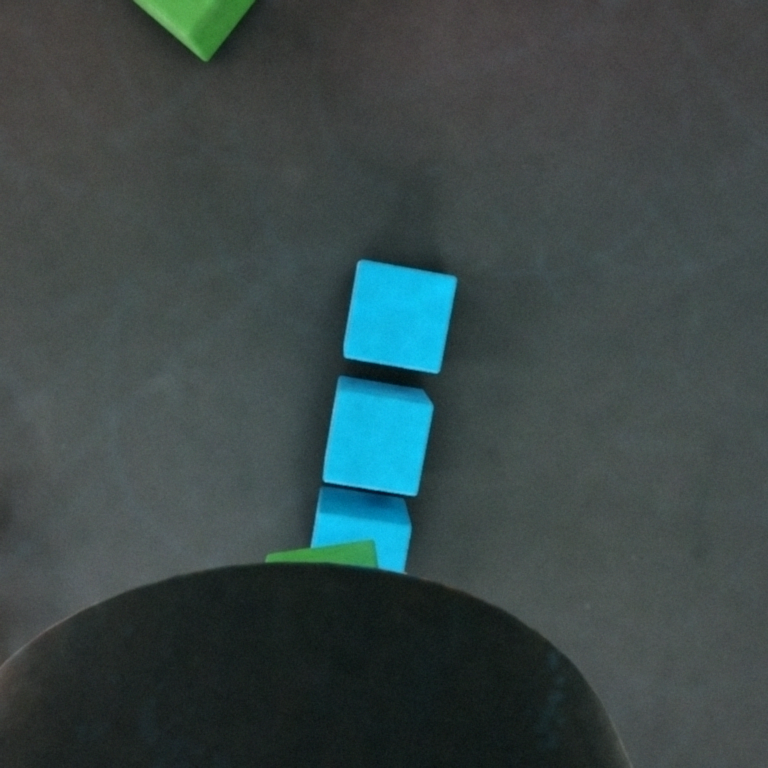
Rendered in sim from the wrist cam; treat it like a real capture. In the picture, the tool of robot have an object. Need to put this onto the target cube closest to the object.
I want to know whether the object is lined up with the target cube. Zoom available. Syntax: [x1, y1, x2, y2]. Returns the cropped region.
[220, 400, 500, 680]
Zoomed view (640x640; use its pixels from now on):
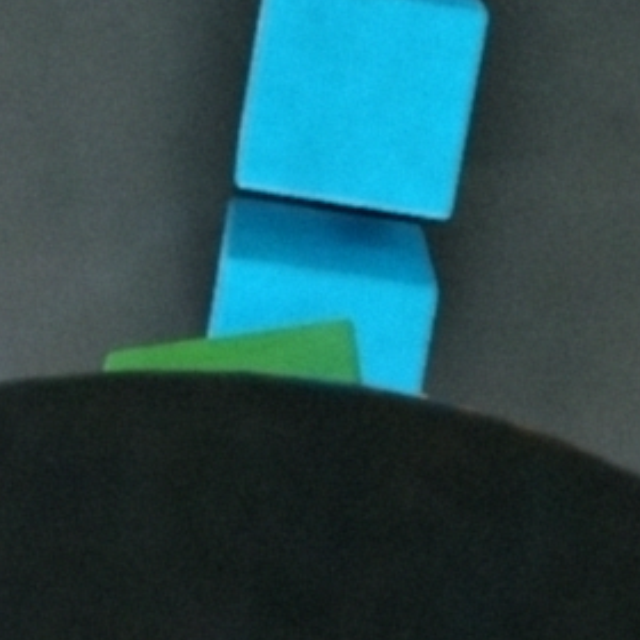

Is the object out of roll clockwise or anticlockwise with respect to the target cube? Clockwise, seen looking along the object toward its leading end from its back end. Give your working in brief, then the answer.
Across its leading end, its midline runs from (125, 468) to (370, 431)
Matched to the target cube, that would run from (125, 432) to (369, 466)
So it's rolled about 17° anticlockwise
So: Anticlockwise

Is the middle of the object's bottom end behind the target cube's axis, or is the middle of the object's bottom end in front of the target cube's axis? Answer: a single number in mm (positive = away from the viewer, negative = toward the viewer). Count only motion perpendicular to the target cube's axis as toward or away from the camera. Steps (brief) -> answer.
Leading end at (247, 449), target cube at (314, 373)
Gap along the axis ≈ 30.5 mm
Pushed straight on, it lands at (252, 356)
Its miss has a component of 17.8 px toward the viewer
Scale that way ≈ 6.88 px/mm
Offset = 17.8 / 6.88 = 2.6 mm
So: -2.6

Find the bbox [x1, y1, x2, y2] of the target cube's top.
[190, 254, 440, 490]

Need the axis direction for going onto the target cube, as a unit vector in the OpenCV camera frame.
[-0.05, -0.15, 0.99]

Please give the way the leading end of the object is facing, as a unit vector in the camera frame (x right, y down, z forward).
[-0.05, -0.13, 0.99]

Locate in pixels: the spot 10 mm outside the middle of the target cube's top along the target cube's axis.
(316, 402)

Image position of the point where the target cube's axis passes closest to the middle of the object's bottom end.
(319, 468)
